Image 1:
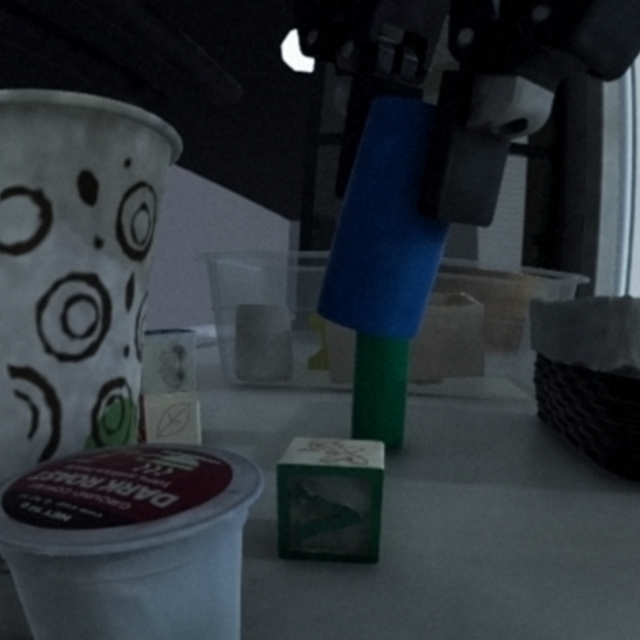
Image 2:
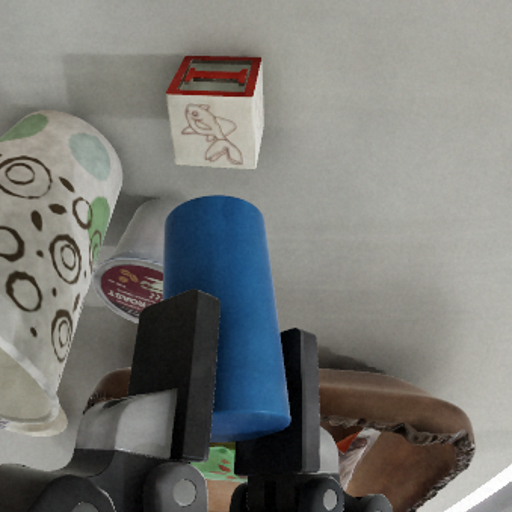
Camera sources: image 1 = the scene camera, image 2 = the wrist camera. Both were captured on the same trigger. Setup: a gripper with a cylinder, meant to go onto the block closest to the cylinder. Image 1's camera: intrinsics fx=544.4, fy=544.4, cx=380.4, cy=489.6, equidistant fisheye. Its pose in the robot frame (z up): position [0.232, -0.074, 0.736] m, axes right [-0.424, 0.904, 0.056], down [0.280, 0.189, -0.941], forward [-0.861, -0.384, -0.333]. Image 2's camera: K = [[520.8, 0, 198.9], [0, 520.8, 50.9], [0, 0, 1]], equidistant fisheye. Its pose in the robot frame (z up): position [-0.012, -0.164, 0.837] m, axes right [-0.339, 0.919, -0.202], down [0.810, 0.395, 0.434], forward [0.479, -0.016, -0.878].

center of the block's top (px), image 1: [334, 450]
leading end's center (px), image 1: [366, 322]
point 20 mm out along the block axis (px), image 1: [336, 384]
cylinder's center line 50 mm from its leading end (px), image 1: [415, 148]
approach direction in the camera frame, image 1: [-0.06, 0.94, 0.33]
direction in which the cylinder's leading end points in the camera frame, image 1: [-0.26, 0.85, 0.46]
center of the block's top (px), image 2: [211, 133]
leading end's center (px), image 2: [214, 226]
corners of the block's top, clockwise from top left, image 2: [164, 94], [253, 96], [256, 169], [174, 165]
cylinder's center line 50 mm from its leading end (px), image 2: [223, 390]
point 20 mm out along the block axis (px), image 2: [199, 169]
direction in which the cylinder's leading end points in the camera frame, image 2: [-0.02, -0.56, 0.83]
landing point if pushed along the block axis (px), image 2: [234, 148]
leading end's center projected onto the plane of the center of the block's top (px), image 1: [359, 457]

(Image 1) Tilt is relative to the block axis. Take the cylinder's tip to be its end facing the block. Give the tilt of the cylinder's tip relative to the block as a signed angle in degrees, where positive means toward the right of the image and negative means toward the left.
-12°

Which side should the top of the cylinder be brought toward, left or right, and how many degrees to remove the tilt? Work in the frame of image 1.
Left, 12°

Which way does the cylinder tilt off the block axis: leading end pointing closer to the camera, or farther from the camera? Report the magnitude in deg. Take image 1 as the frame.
farther, 10°

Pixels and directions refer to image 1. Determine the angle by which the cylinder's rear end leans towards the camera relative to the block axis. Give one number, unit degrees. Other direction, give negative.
+10

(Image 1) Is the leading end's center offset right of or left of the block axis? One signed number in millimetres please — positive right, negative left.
+7.4

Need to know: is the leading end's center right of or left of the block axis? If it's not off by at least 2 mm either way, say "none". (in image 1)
right

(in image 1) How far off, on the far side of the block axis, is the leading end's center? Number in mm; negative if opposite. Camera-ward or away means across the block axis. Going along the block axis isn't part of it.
-6.2

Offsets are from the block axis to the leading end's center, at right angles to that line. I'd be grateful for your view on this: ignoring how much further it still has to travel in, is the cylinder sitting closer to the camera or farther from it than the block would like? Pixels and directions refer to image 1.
closer
